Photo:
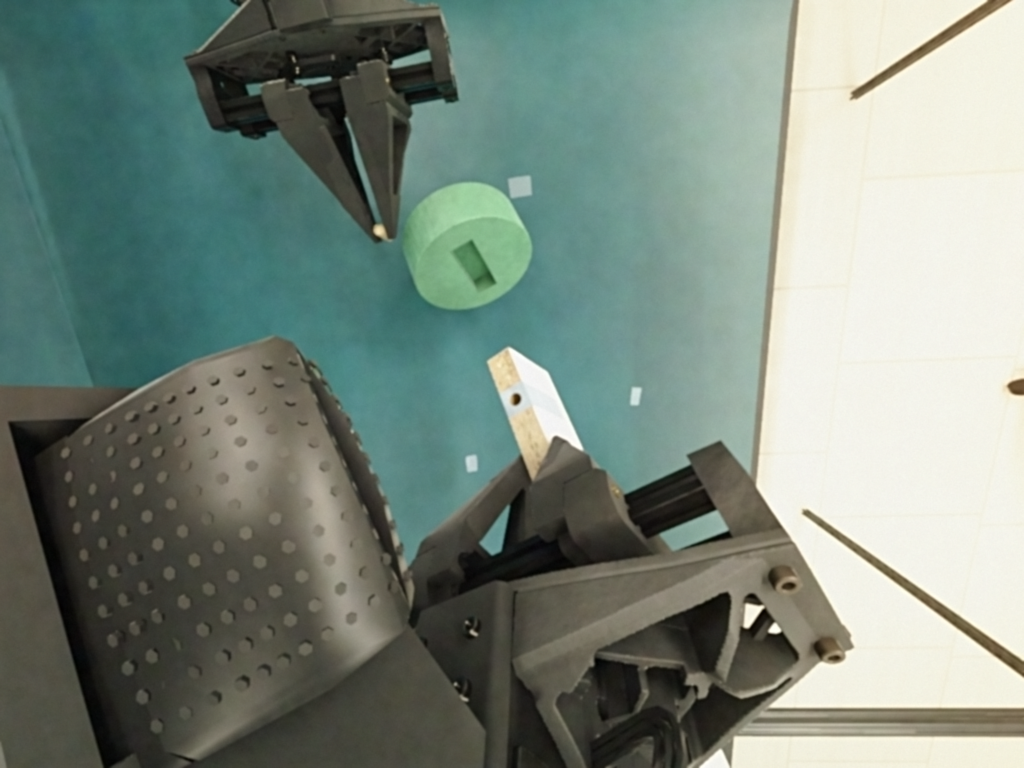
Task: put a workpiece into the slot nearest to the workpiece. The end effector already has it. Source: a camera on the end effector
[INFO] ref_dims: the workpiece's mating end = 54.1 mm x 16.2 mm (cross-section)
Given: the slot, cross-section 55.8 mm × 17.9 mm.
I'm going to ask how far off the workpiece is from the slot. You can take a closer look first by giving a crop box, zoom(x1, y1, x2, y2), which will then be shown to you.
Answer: zoom(350, 160, 680, 490)
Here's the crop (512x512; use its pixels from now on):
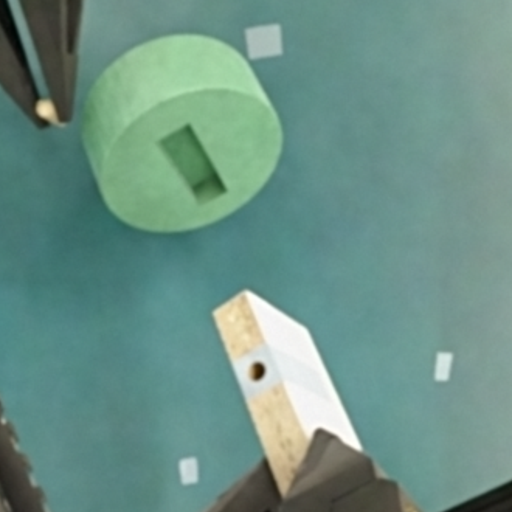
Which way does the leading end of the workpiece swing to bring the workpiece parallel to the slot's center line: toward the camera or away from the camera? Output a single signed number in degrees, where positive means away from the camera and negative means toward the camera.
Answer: -4
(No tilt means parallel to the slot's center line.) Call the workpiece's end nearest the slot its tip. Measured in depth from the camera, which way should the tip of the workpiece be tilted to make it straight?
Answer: Toward the camera
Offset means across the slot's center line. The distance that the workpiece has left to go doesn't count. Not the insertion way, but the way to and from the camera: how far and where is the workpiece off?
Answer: 1.7 mm too far from the camera
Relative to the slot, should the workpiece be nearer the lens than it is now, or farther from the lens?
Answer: Nearer
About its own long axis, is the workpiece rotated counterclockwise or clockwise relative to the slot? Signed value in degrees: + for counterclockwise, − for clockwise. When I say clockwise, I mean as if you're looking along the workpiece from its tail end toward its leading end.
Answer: 14
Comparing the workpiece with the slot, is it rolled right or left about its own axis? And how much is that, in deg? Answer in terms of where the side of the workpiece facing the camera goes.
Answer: 14 degrees left
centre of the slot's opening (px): (194, 168)
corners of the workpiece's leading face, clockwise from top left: (213, 312), (245, 290), (305, 329), (277, 347)
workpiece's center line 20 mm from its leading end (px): (279, 360)
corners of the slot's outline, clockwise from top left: (154, 142), (189, 122), (228, 191), (199, 207)
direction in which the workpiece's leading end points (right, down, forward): [-0.33, -0.82, 0.46]
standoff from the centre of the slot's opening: 89.6 mm
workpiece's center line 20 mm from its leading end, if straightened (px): (281, 361)
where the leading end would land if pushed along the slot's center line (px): (195, 171)
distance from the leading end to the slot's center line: 1.7 mm
